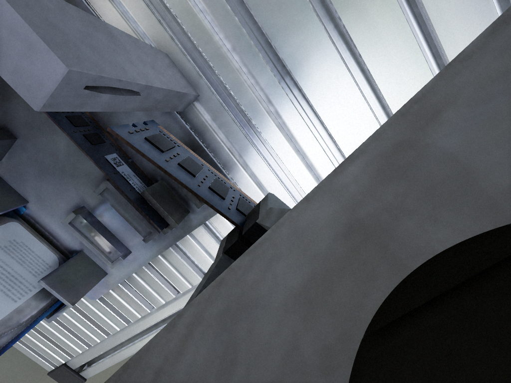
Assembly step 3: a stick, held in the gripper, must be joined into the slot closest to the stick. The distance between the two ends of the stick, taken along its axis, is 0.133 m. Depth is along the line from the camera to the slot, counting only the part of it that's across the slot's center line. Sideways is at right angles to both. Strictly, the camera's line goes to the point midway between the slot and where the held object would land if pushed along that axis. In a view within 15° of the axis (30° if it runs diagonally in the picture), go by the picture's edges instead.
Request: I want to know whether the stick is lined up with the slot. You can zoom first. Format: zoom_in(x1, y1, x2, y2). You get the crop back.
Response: zoom_in(40, 0, 340, 300)
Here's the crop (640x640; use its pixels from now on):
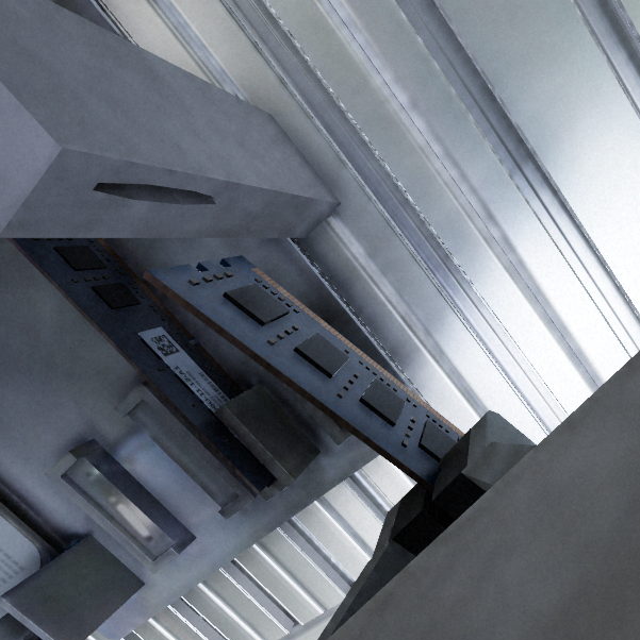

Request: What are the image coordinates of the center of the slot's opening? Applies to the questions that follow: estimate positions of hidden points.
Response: (167, 195)

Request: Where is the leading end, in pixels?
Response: (200, 264)

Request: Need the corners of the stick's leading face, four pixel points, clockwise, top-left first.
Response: (145, 270), (242, 255), (239, 260), (142, 277)

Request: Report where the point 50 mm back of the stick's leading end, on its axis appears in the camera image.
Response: (410, 427)

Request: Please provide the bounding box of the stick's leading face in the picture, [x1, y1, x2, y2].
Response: [142, 255, 242, 277]

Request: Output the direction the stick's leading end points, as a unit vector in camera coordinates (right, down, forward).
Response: [-0.76, -0.62, -0.21]

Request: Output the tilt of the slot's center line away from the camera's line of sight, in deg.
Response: 65°

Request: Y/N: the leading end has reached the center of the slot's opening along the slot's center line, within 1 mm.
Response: no

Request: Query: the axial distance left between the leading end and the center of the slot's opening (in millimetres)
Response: 12 mm

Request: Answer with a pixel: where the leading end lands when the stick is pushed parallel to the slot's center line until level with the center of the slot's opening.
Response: (150, 209)

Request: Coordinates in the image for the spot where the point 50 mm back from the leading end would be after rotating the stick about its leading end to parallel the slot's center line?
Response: (376, 461)

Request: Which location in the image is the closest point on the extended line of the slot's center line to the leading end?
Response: (216, 251)
